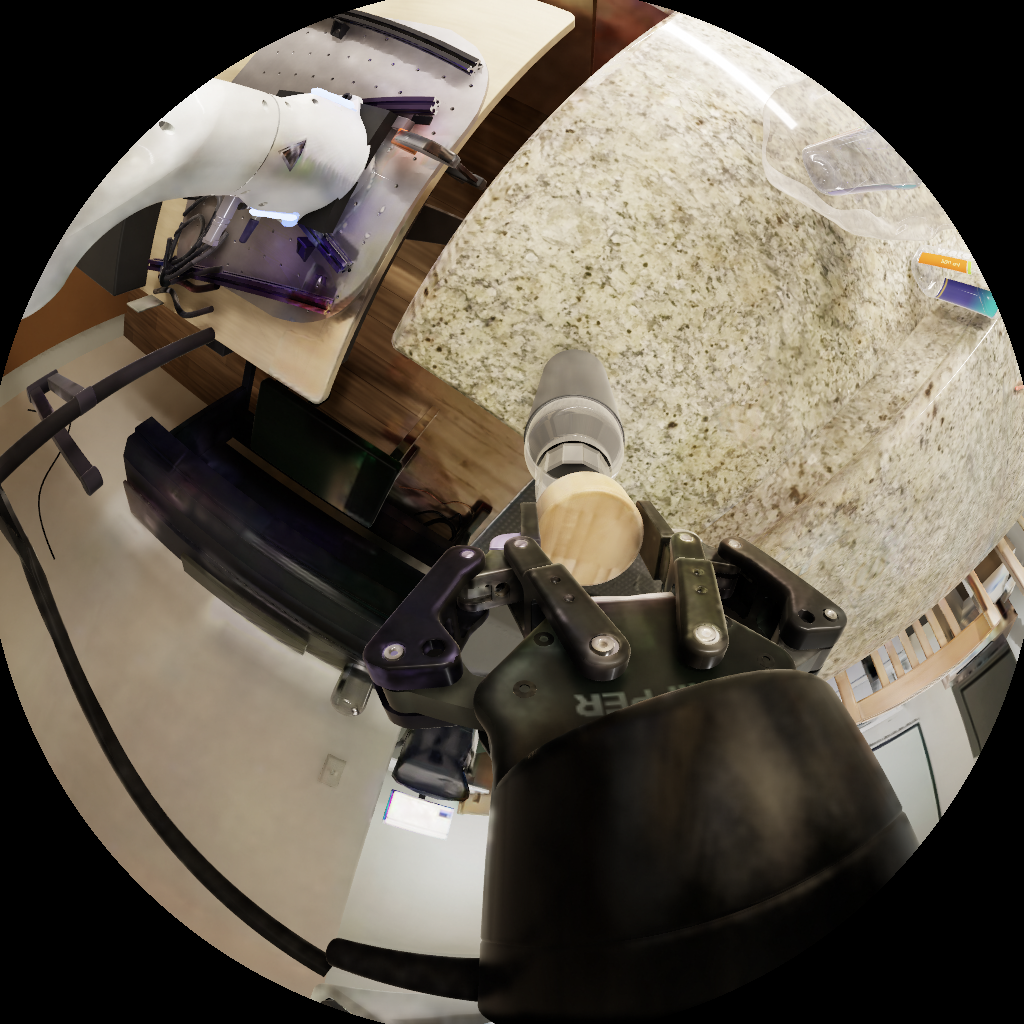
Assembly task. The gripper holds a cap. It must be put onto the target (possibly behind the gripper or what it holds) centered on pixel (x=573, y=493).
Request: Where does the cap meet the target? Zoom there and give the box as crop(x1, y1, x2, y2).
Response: crop(480, 420, 650, 590)
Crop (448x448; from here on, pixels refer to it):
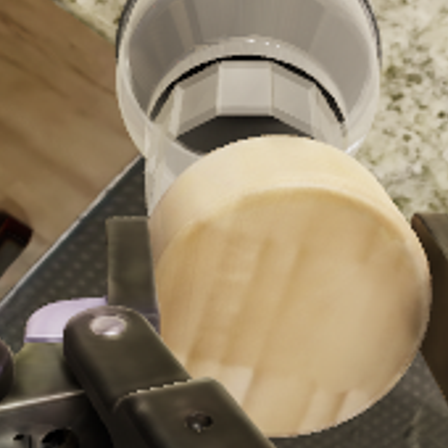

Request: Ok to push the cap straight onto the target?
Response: Not yet. Tilt the cap's rear end 8.9° left and 12.4° farther from the camera, pivoting on its leading end. Shift the cap 0.53 cm left and 0.22 cm farther from the camera. Then guide it straight on.
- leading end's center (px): [271, 260]
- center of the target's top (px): [245, 193]
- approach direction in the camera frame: [0.15, -0.60, 0.79]
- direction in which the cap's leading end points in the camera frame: [0.02, -0.41, 0.91]
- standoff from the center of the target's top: 2.56 cm
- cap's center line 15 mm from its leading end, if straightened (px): [271, 313]
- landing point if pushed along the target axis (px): [270, 185]
